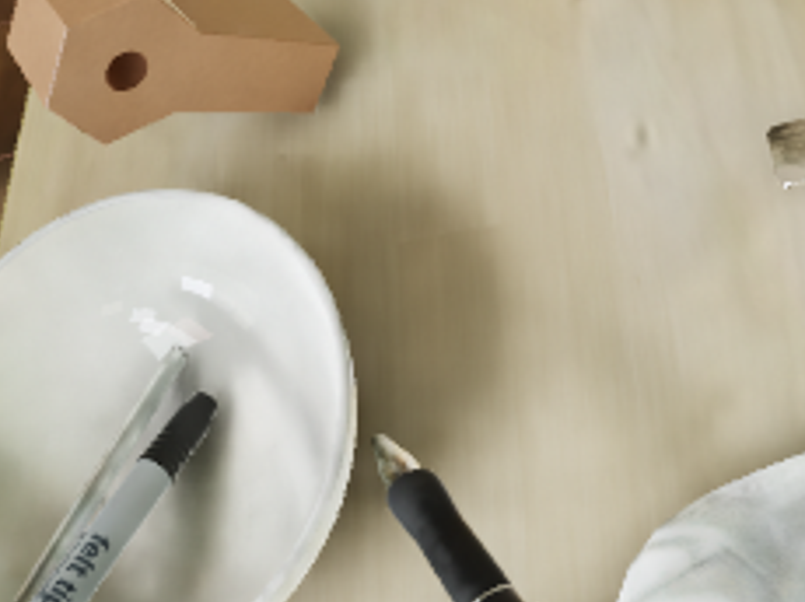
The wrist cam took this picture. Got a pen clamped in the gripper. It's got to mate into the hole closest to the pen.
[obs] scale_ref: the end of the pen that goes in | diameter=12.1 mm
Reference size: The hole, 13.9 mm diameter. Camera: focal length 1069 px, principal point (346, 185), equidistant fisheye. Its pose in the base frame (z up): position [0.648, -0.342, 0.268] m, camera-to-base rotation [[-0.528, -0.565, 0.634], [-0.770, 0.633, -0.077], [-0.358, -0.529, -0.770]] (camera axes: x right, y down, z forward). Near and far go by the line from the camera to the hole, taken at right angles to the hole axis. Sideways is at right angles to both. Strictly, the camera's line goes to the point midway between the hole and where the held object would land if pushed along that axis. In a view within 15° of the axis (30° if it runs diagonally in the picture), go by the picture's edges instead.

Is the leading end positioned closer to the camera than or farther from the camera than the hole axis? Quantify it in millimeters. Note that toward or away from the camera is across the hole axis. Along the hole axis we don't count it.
Farther, 2.1 mm
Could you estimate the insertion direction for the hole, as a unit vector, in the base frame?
[1.00, 0.00, 0.00]
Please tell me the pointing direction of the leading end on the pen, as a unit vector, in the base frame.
[0.99, -0.06, -0.08]
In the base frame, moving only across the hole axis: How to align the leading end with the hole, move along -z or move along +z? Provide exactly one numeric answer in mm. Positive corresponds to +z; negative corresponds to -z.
1.9
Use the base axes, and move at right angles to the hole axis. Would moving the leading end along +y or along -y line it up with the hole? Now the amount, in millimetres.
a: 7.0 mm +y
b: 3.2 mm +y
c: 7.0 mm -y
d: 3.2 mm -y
c
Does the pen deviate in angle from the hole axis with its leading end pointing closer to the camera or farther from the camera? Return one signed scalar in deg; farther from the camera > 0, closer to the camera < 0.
5
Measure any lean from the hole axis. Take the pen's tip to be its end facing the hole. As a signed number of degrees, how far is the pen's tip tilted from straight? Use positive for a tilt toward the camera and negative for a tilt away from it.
-5°
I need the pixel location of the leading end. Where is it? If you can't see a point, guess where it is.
(377, 437)
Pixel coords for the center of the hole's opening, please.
(126, 71)
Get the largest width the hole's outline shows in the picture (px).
46 px
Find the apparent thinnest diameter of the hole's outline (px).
36 px
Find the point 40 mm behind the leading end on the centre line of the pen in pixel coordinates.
(472, 579)
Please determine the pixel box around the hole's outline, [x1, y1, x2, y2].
[105, 51, 147, 91]
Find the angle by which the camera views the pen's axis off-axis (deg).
58°
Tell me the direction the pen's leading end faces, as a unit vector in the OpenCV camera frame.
[-0.45, -0.56, 0.70]
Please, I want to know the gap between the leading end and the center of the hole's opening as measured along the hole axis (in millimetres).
146.7 mm
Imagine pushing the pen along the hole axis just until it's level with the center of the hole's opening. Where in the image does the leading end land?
(112, 89)
